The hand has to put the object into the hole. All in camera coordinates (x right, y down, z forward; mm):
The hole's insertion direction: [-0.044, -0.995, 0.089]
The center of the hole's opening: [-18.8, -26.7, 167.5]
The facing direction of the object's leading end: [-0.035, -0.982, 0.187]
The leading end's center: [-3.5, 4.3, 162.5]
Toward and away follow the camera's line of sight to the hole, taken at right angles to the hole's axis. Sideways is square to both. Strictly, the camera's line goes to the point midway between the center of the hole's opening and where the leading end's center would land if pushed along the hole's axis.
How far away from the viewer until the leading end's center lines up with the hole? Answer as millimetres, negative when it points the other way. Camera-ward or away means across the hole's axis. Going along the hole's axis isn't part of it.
3.0
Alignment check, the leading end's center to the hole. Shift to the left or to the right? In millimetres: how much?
13.7 mm left
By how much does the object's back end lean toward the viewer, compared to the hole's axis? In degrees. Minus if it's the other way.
6
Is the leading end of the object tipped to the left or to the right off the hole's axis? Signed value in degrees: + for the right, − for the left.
1
